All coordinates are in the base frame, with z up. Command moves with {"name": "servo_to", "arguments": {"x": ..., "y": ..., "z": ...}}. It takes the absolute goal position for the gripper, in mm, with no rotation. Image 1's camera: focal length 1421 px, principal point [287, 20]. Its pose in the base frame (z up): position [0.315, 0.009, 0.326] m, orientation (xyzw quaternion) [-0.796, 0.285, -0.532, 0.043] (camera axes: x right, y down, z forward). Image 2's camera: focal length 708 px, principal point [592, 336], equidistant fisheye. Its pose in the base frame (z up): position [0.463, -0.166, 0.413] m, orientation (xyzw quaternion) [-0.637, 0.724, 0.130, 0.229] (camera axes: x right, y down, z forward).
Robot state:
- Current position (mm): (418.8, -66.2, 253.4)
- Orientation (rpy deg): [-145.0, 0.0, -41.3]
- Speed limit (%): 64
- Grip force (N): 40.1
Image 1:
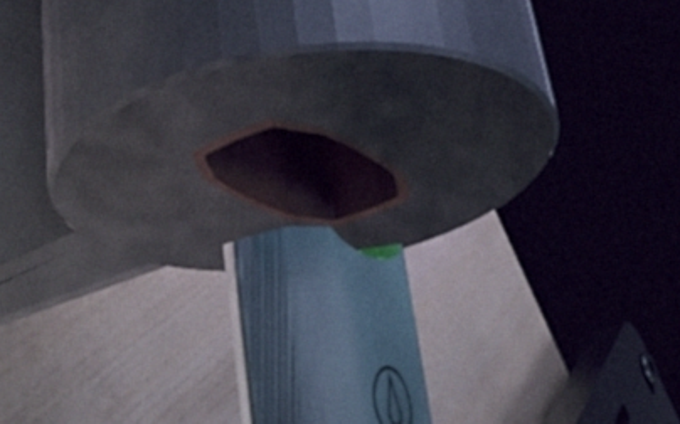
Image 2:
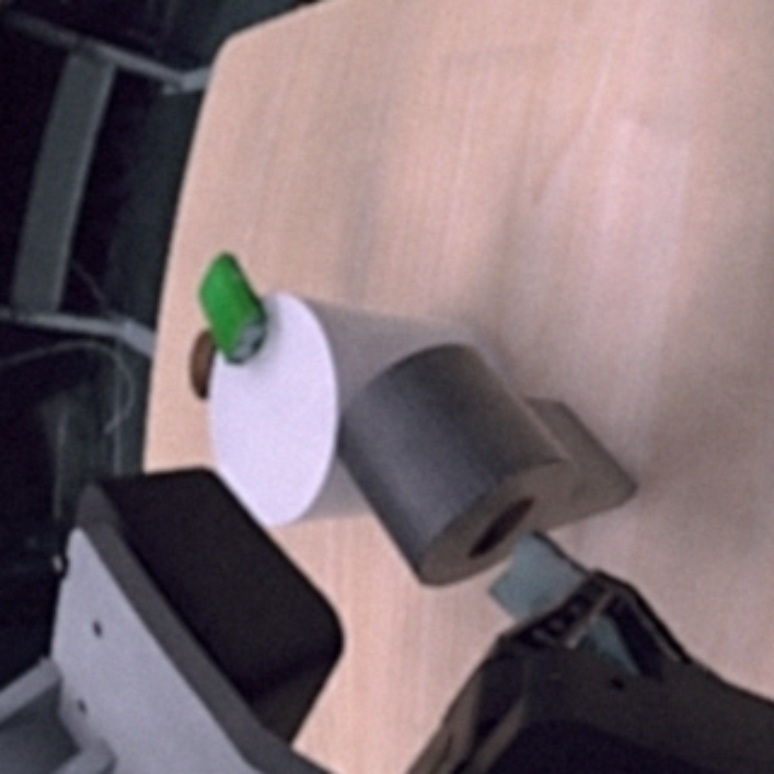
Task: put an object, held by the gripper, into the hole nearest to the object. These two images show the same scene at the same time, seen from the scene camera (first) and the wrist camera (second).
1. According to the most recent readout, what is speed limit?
64%
